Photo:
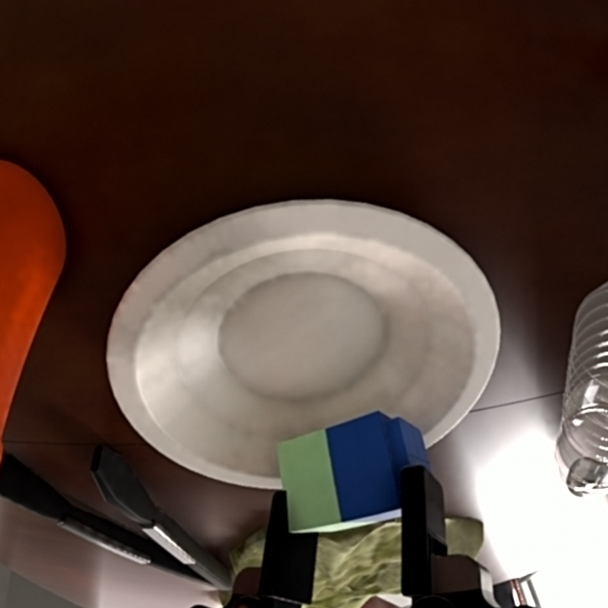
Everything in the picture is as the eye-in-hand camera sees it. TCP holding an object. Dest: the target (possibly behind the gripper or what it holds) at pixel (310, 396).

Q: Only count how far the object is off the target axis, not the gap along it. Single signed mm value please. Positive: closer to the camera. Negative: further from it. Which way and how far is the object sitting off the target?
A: -15.2
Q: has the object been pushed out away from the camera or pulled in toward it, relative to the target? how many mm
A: pushed out away from the camera, 15.2 mm
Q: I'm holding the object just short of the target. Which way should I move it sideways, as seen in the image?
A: Left.
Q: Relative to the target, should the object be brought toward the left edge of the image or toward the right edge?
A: It should be brought toward the left edge.
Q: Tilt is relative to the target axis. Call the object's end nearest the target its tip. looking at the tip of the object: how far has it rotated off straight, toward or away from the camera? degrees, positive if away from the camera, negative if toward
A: -17°
